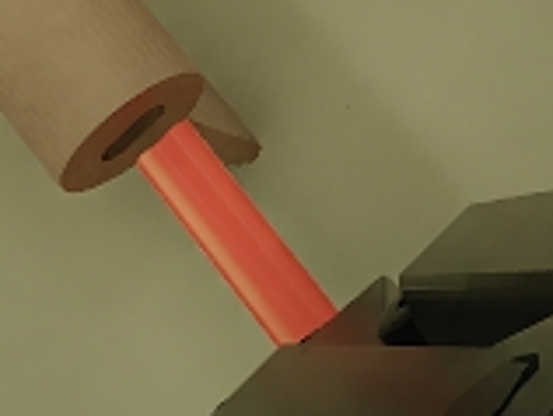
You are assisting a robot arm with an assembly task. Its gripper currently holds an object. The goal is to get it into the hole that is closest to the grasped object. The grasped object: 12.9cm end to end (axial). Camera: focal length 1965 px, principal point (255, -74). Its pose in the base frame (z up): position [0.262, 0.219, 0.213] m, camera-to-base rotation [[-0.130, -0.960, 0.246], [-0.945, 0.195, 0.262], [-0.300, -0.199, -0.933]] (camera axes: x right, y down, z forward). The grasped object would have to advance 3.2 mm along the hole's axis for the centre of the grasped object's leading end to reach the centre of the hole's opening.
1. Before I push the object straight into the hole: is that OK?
No. Move the object 2 mm to the left and 2 mm further from the camera. Then slide it straight in.
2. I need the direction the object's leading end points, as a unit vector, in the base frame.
[0.85, 0.52, -0.01]
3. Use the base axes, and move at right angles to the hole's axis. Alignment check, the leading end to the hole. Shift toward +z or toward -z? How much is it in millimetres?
2 mm -z
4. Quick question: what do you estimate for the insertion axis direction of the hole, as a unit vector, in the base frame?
[0.84, 0.54, 0.00]
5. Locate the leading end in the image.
(162, 142)
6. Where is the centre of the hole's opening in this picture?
(133, 133)
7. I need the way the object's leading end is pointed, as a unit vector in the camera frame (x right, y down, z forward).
[-0.60, -0.71, 0.35]
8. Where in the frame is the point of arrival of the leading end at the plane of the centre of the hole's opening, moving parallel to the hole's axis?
(142, 117)
